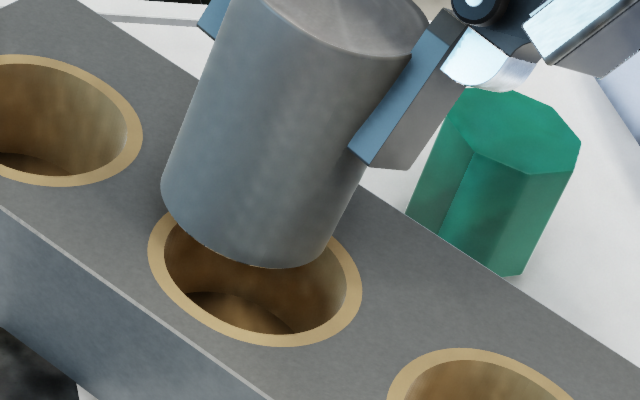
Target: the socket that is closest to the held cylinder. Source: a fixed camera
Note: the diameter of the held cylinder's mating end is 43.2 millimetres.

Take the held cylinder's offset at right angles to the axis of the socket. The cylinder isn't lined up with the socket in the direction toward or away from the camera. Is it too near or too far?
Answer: Too far
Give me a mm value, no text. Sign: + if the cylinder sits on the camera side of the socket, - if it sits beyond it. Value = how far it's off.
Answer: -13
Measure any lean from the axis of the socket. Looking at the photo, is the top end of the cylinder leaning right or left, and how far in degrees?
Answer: Right, 5°
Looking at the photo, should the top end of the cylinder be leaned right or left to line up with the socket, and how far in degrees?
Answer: Left, 5°
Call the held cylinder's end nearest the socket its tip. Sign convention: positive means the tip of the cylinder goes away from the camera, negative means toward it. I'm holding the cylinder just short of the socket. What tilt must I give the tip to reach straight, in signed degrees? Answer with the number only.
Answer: 5
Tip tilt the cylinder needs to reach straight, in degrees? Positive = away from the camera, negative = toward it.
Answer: +5°
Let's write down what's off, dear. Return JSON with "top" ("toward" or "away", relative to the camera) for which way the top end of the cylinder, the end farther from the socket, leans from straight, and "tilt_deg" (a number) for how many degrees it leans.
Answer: {"top": "away", "tilt_deg": 5}
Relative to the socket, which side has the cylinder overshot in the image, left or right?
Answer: Left
